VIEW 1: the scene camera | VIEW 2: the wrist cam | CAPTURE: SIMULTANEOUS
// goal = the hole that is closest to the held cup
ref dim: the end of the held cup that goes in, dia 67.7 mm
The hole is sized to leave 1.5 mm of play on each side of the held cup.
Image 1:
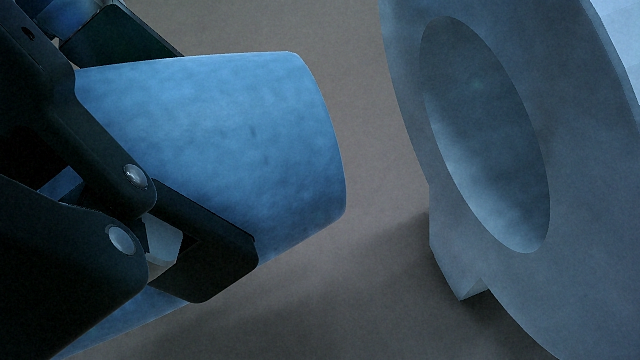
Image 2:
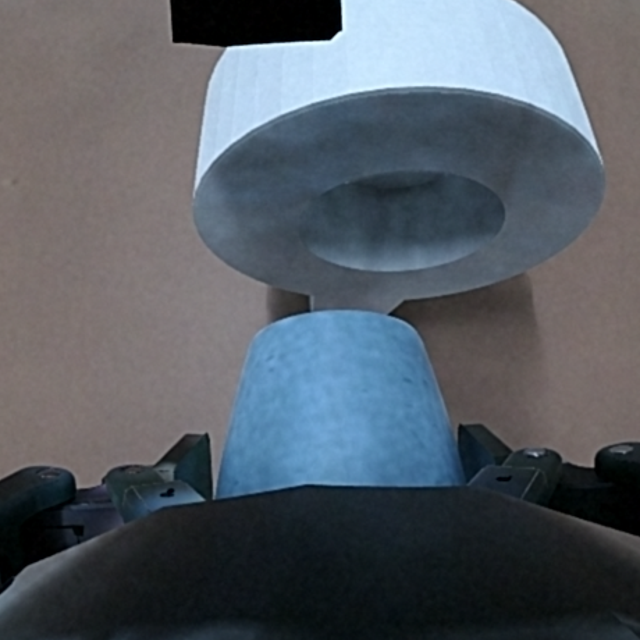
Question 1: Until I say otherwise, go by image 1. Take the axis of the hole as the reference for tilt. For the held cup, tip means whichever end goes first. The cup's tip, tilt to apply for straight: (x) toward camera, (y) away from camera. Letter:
x

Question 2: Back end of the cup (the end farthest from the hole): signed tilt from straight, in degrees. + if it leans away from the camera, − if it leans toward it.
-6°

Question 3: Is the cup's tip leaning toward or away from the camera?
It's leaning away from the camera.

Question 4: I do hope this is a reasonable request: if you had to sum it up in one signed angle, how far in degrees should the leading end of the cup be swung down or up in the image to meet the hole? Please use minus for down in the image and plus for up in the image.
+4°

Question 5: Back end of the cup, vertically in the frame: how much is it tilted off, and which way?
4°, up

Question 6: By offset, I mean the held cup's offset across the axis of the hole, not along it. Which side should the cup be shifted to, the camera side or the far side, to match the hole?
The camera side, 15.6 mm.

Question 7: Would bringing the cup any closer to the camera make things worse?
No

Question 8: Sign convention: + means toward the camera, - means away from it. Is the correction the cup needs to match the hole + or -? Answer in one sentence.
The correction is +.

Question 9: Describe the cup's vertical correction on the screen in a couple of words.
Move it down

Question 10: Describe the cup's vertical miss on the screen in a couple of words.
Too far up
